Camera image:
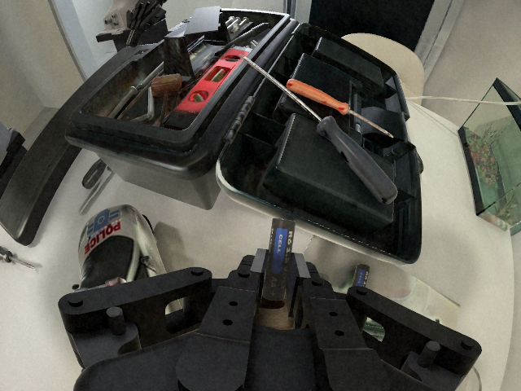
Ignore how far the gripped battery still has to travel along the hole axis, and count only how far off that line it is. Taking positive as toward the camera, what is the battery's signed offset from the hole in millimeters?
-2.8 mm
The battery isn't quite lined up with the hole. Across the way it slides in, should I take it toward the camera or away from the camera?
toward
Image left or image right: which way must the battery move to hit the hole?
Image left
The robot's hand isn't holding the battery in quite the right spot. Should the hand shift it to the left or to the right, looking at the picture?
It should shift it to the left.
